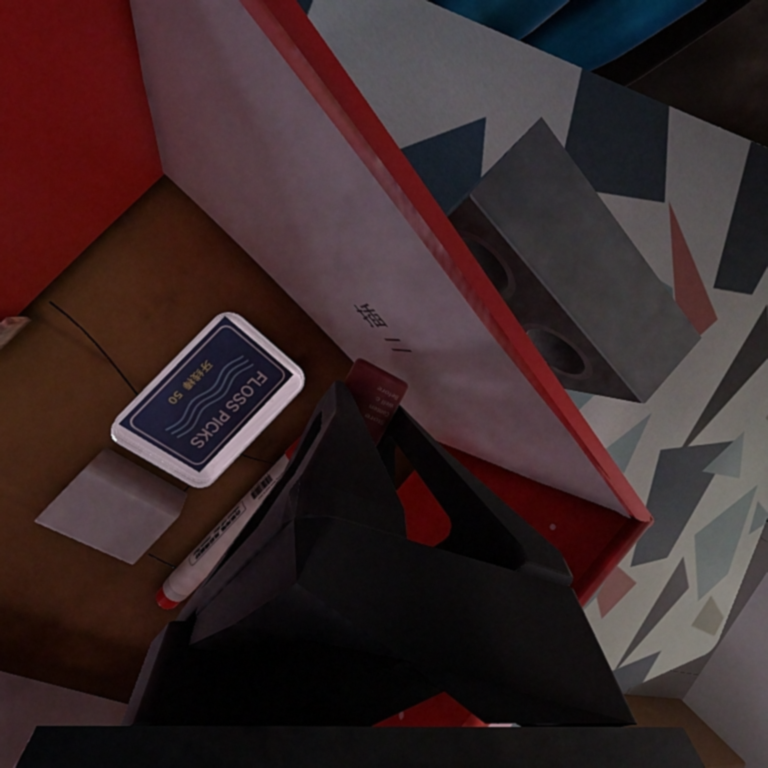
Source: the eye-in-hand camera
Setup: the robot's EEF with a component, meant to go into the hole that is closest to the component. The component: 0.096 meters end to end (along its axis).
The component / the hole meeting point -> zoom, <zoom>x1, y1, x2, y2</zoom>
<zoom>320, 180, 580, 440</zoom>
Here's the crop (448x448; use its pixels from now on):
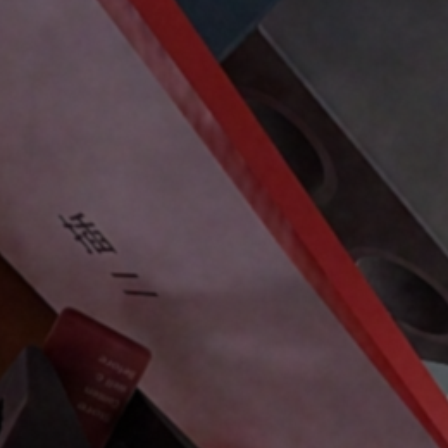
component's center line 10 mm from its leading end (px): [89, 367]
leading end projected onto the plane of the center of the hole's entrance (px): [273, 149]

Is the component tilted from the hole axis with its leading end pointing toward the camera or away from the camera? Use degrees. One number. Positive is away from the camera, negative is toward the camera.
-5

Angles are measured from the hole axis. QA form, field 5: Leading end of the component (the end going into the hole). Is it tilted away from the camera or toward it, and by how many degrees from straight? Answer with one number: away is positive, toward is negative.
-5°

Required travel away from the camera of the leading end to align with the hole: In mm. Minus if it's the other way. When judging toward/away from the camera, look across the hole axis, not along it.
-0.4

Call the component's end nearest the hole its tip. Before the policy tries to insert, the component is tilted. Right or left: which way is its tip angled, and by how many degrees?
Left, 14 degrees
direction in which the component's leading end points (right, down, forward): [0.48, -0.88, -0.05]
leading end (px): [110, 327]
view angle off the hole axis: 63°
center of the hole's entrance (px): [274, 149]
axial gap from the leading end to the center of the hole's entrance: 53.9 mm
